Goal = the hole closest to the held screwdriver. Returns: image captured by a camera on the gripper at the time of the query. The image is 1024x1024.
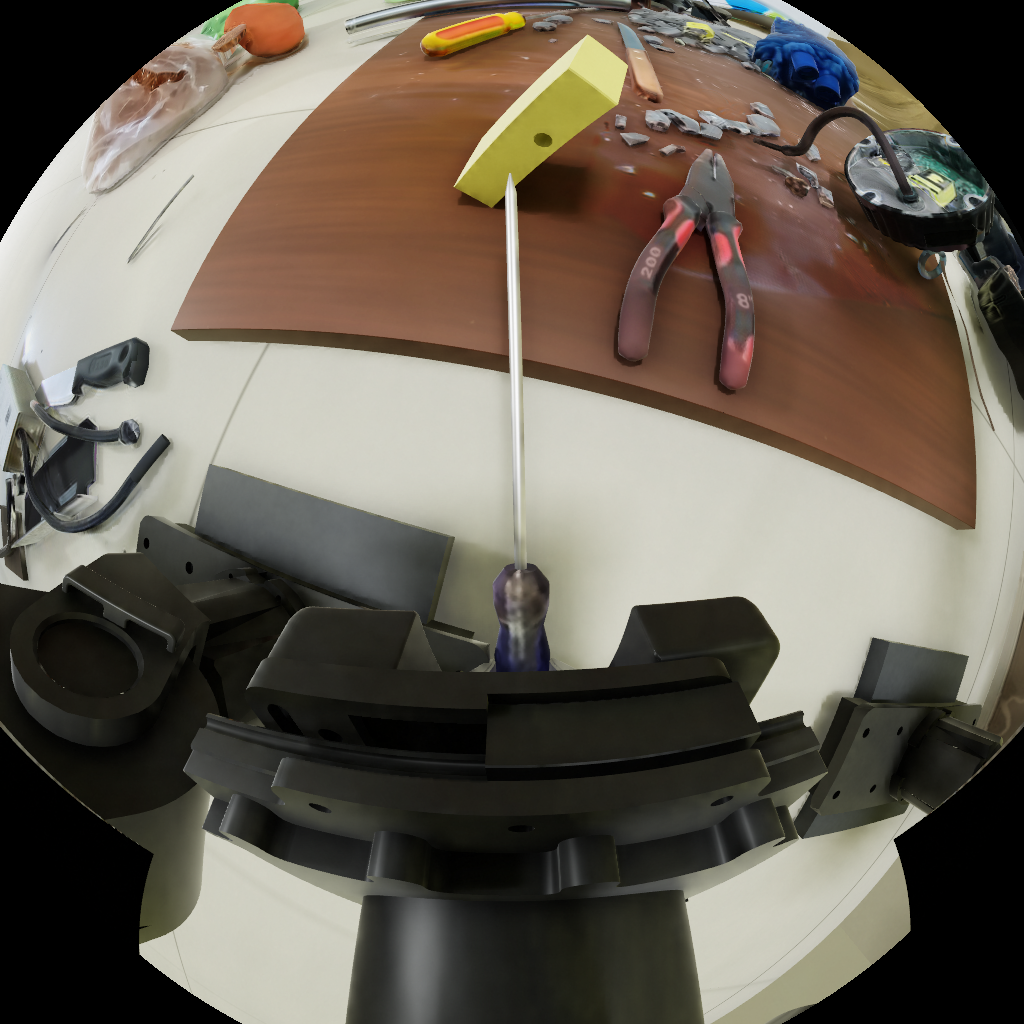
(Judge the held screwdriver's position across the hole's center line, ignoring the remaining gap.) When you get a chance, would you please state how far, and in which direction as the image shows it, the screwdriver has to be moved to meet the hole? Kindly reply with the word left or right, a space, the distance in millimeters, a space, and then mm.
right 6.4 mm
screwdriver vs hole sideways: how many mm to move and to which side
6.4 mm, right
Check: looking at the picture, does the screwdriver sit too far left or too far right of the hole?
Too far left
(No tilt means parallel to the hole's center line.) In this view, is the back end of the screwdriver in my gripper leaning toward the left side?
No
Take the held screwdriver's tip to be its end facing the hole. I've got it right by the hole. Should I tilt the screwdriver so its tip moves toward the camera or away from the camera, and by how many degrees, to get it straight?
Tip away from the camera, 9°
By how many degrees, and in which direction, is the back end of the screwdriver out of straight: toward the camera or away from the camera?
9°, away from the camera
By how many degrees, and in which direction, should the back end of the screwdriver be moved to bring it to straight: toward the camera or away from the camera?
9°, toward the camera
